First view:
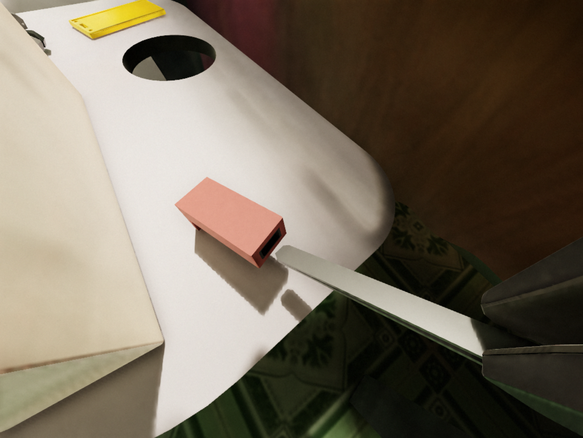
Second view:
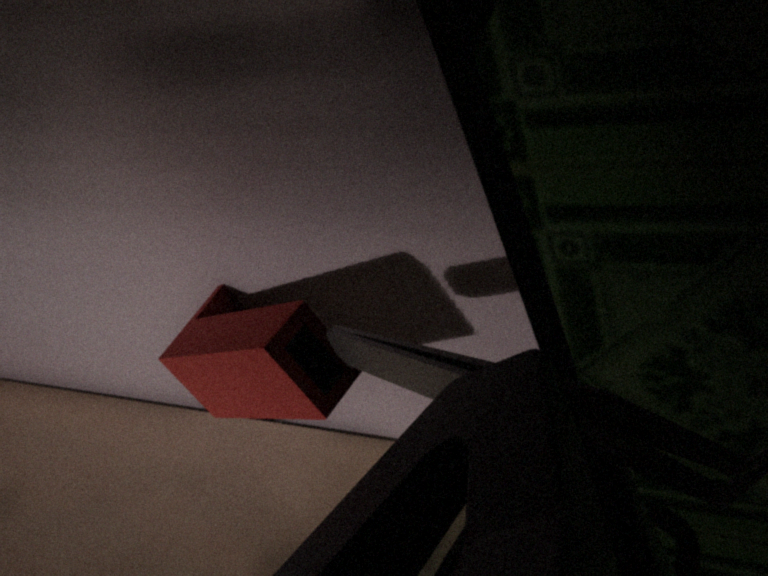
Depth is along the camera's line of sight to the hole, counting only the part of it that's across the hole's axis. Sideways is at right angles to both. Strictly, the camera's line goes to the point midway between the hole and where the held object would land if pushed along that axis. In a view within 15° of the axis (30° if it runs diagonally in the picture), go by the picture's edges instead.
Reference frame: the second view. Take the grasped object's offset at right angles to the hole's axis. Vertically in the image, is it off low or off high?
High
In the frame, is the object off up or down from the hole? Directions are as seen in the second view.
up
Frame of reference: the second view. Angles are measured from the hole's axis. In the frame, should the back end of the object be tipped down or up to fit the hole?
up
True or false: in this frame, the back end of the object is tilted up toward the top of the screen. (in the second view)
False
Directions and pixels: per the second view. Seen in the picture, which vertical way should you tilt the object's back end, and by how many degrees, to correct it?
Up, 10°
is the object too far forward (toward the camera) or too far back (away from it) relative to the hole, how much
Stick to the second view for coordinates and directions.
too far back, 2.9 mm
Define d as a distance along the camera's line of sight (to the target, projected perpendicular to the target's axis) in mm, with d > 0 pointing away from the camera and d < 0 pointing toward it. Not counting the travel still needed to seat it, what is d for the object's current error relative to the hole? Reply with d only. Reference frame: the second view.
2.9
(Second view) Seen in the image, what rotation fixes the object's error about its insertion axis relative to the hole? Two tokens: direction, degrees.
anticlockwise 9
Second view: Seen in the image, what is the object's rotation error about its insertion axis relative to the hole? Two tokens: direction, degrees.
clockwise 9
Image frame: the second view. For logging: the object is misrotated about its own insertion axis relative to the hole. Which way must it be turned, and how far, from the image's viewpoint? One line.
counterclockwise 9 degrees
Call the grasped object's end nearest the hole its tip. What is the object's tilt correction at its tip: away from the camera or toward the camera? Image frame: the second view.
The tip needs 13° toward the camera.
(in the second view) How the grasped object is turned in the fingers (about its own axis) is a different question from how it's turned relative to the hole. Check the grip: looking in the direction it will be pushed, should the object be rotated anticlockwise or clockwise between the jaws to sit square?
It should be rotated anticlockwise between the jaws.
